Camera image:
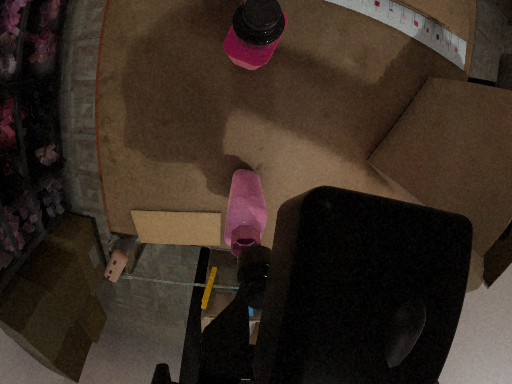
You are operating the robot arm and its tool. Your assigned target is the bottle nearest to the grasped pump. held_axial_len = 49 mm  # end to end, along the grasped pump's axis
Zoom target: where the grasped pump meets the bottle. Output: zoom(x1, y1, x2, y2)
zoom(200, 200, 330, 330)
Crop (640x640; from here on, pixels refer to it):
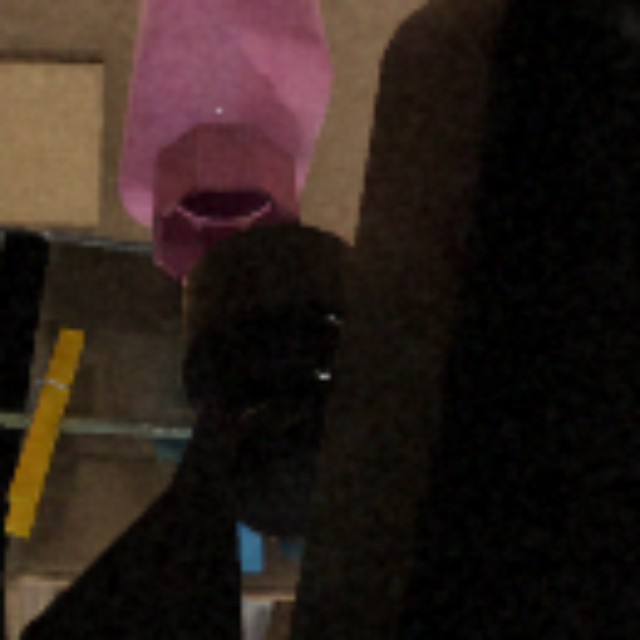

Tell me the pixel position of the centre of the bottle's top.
(225, 241)

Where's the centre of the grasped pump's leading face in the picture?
(279, 302)

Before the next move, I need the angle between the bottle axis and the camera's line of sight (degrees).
42

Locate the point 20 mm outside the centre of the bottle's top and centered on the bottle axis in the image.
(227, 317)

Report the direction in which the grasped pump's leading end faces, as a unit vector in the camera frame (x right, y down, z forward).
[-0.06, -0.35, 0.94]

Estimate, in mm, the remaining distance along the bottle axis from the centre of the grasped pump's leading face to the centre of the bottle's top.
13.8 mm

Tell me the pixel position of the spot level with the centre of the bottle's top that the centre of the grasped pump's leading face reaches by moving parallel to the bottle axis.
(275, 251)

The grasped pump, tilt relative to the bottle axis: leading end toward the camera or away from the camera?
away

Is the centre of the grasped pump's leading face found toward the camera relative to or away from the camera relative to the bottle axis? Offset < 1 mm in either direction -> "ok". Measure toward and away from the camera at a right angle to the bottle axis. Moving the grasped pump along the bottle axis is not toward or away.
away

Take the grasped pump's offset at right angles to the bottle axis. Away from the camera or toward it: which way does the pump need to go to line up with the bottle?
toward

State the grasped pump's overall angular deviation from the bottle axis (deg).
7
